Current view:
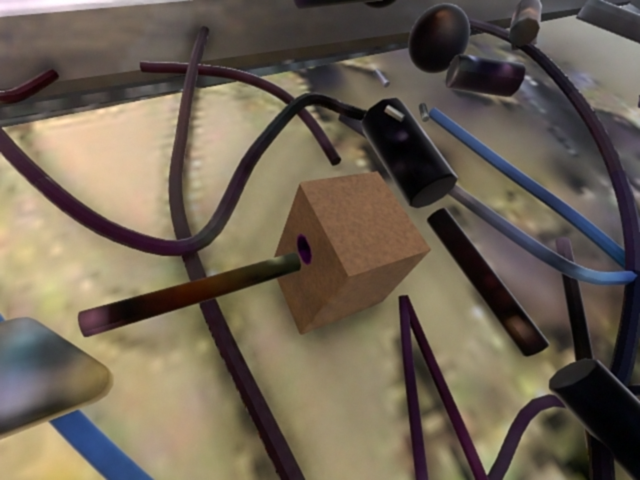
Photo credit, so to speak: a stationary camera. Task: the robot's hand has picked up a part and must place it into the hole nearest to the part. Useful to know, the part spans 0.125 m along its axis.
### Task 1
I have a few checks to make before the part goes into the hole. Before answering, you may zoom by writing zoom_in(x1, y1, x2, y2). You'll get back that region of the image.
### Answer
zoom_in(130, 170, 350, 390)
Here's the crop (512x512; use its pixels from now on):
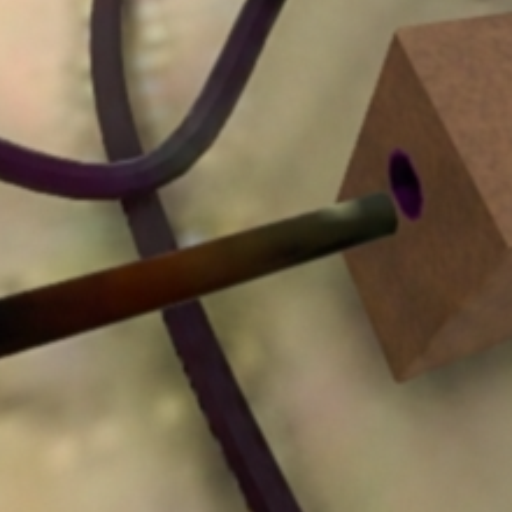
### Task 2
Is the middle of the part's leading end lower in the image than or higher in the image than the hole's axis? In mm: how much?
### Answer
lower, 2.7 mm
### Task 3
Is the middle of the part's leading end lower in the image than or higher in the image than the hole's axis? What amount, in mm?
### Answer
lower, 2.7 mm
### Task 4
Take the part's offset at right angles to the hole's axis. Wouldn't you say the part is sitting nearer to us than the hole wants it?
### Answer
Yes
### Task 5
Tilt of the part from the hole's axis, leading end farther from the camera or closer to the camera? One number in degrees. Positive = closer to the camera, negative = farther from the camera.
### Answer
0
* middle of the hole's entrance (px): [404, 185]
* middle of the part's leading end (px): [388, 212]
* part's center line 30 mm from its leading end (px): [97, 291]
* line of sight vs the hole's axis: 66°
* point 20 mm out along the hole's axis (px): [243, 226]
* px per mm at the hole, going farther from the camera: 3.3
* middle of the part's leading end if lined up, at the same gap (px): [365, 195]
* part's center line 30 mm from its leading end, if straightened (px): [97, 292]
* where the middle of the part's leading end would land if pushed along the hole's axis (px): [430, 201]
